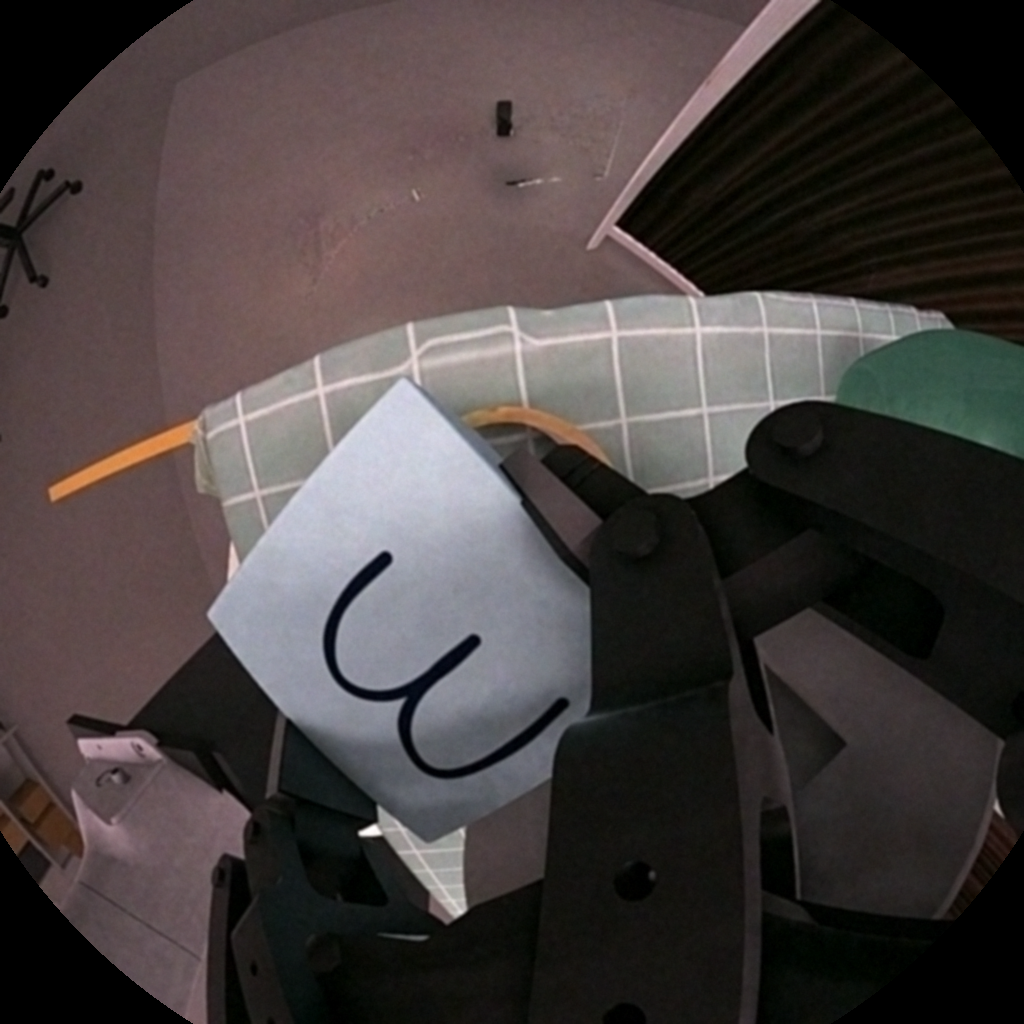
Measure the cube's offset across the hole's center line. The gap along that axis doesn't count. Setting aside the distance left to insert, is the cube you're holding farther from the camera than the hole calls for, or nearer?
Farther
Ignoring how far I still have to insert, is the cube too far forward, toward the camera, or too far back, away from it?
It's too far back.
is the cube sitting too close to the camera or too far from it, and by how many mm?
too far from the camera, 20 mm
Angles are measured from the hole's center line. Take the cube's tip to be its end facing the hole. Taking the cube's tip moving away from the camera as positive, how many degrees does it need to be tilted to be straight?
12°
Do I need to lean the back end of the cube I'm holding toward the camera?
Yes.
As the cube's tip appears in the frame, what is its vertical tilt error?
Tip tilted down
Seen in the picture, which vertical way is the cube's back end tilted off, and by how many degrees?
Up, 9°
